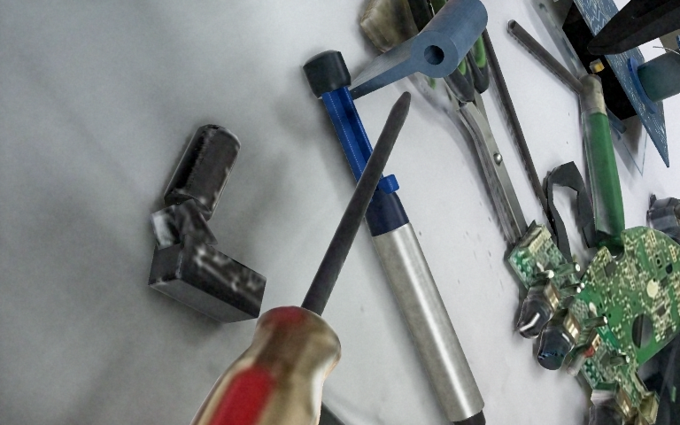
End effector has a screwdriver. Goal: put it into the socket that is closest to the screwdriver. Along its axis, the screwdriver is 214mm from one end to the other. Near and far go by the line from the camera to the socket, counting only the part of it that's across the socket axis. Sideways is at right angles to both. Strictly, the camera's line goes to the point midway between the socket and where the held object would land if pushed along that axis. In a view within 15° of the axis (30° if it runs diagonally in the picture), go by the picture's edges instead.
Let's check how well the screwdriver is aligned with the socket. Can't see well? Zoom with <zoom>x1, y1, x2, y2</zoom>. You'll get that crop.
<zoom>370, 10, 500, 140</zoom>
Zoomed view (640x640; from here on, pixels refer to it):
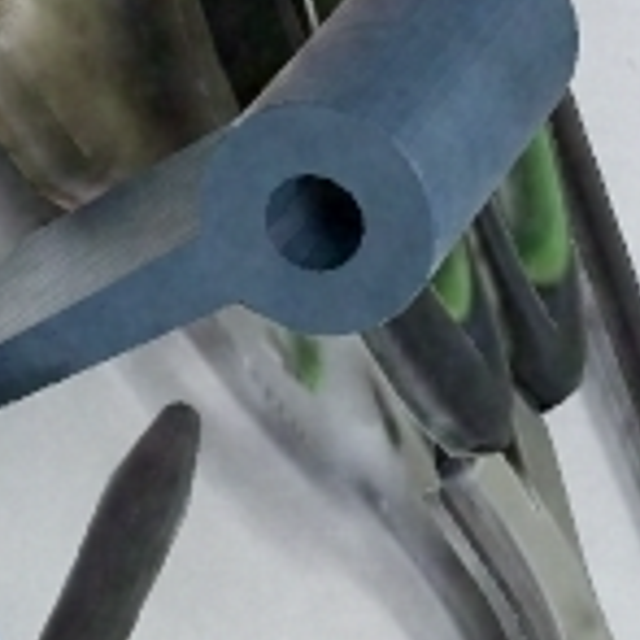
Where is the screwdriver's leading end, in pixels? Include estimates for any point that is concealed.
[181, 419]
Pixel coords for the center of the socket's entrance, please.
[314, 223]
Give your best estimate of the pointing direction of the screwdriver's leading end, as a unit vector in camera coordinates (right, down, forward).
[0.30, -0.59, 0.75]
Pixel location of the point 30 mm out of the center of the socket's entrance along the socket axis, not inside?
[178, 391]
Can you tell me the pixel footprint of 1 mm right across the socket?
12.7
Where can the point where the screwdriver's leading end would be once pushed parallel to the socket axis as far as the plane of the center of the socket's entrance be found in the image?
[262, 318]
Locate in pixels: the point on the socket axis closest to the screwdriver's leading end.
[234, 322]
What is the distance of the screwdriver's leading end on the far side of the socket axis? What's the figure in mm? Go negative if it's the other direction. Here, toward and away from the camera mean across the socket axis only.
9.8
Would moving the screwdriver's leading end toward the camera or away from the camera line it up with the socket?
Toward
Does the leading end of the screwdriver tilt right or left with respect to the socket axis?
Left
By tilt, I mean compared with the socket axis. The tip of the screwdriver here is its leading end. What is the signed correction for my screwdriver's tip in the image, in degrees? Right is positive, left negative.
7°
